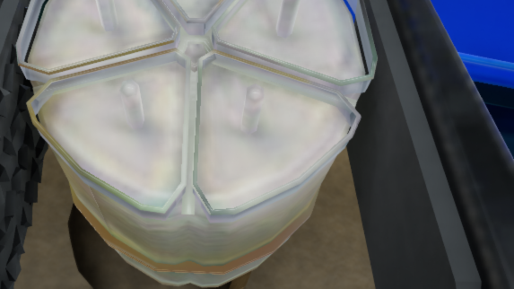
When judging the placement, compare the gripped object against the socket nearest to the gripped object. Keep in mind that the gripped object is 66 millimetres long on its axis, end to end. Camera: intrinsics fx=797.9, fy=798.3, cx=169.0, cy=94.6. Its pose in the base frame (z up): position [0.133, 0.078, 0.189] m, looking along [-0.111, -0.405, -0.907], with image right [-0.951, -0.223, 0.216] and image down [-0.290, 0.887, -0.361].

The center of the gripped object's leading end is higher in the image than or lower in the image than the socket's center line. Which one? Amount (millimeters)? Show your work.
Leading end at (194, 181), socket at (166, 225)
Gap along the axis ≈ 21.7 mm
Pushed straight in, it lands at (168, 209)
Its miss has a component of 16.4 px up in the image
Scale that way ≈ 4.84 px/mm
Offset = 16.4 / 4.84 = 3.4 mm
So: 3.4 mm higher
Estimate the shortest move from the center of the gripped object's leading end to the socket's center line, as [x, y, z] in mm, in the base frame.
[-0.3, 3.4, 0.0]
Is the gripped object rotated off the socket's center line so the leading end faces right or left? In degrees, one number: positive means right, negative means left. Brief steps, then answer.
Leading end at (194, 181)
50 mm back along its center line: (195, 71)
If it were straight, that would be at (293, 75)
The difference has a component of 95.2 px left
At about 7.84 px/mm, that's 95.2 / 7.84 = 12.1 mm
Its rear end leans asin(12.1 / 50) = 14° that way, so its leading end points right
So: 14
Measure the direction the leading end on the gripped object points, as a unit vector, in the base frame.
[-0.24, -0.05, -0.97]
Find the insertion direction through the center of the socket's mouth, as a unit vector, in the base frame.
[0.00, 0.00, -1.00]
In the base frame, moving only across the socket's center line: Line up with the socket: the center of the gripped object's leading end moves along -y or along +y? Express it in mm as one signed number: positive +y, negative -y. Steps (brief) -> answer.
Move right ≈ -0.5 mm, along [-0.97, -0.23, 0.00]
Move down in the image ≈ 3.4 mm, along [-0.23, 0.97, 0.00]
y: -0.5 × -0.23 + 3.4 × 0.97 = 3.4 mm
So: 3.4
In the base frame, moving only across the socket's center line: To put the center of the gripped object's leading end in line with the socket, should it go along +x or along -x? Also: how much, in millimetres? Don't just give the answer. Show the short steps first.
Move right ≈ -0.5 mm, along [-0.97, -0.23, 0.00]
Move down in the image ≈ 3.4 mm, along [-0.23, 0.97, 0.00]
x: -0.5 × -0.97 + 3.4 × -0.23 = -0.3 mm
So: 0.3 mm -x
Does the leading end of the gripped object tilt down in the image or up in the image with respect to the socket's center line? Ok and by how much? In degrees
0°
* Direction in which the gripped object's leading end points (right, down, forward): [0.03, 0.37, 0.93]
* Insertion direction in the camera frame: [-0.22, 0.36, 0.91]
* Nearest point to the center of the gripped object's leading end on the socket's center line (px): (192, 199)
